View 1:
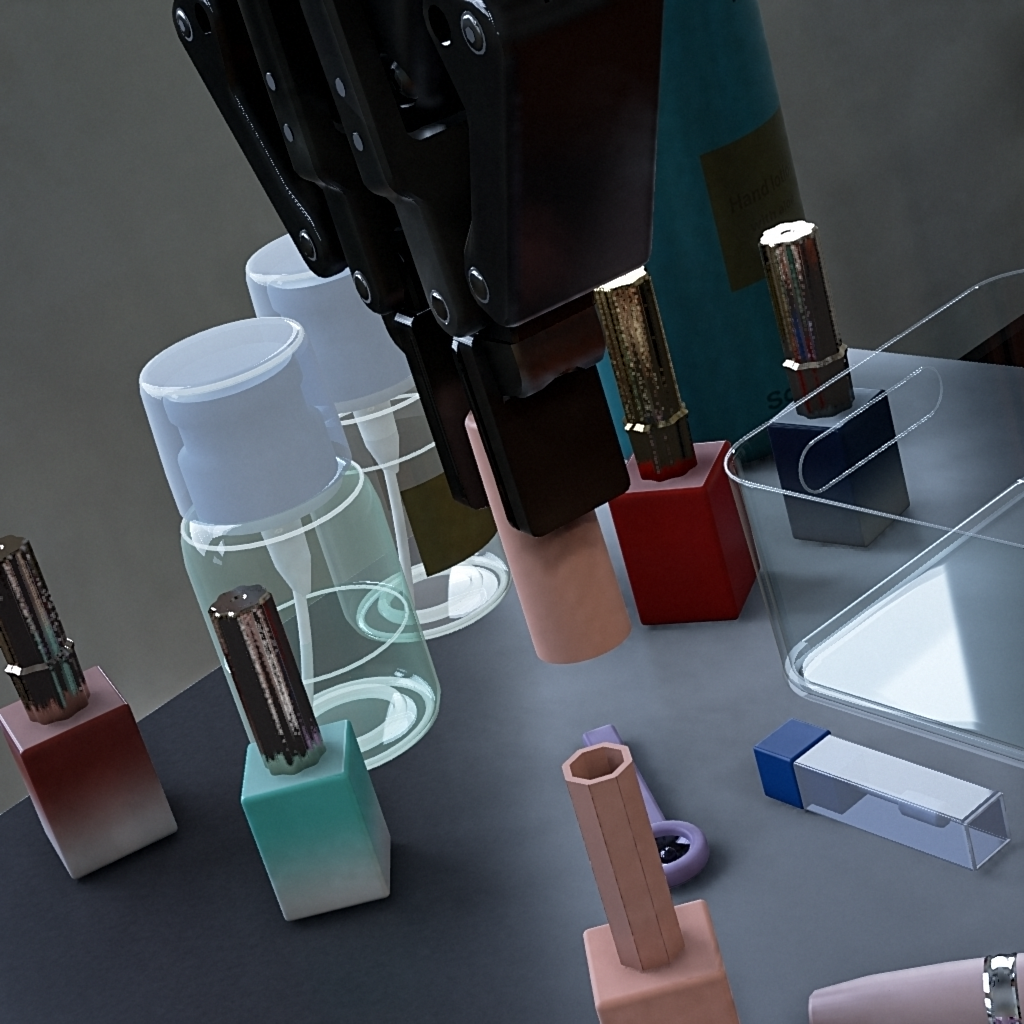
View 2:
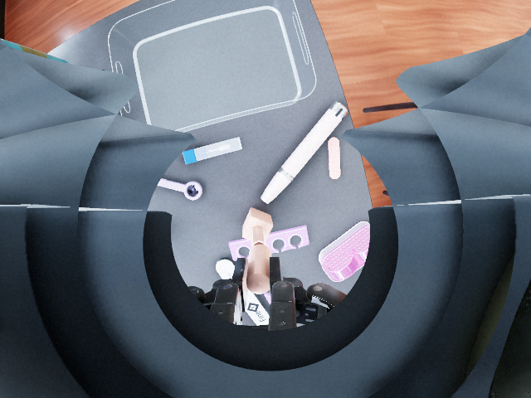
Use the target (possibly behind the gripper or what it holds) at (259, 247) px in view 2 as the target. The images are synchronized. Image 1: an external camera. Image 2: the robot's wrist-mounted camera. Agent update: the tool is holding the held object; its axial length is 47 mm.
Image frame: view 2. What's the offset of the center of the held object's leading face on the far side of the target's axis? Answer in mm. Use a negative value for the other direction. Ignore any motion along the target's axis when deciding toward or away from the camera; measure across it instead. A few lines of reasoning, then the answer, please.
View 2: leading end at [260, 254], target at [259, 247]
View 1: leading end at [583, 638], target at [596, 763]
Let g be the gap along the axis, d the offset away from view 2's camera, and s the offset to the right in view 2
s ≈ 0.4 mm
In view 2 it looks 5.8 mm out along the axis: 0.39 g + 0.92 d = 5.8
In view 1 it looks 22.1 mm out along the axis: 0.85 g - 0.22 d - 0.47 s = 22.1
Solving: g = 25.1 mm, d = -4.3 mm
=> -4.3
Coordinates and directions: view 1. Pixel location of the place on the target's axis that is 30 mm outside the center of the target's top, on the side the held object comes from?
[556, 625]
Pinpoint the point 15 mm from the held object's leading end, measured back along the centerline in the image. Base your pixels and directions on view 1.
[560, 566]
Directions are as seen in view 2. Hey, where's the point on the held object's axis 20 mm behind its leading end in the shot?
[259, 265]
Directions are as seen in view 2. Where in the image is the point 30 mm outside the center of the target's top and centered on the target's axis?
[260, 262]
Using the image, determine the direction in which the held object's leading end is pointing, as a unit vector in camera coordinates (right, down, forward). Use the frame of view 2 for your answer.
[0.01, -0.22, 0.97]
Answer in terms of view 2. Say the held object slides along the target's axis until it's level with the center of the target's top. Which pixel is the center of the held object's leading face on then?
[259, 242]
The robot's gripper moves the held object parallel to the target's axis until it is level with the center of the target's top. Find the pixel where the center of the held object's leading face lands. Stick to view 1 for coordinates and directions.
[616, 752]
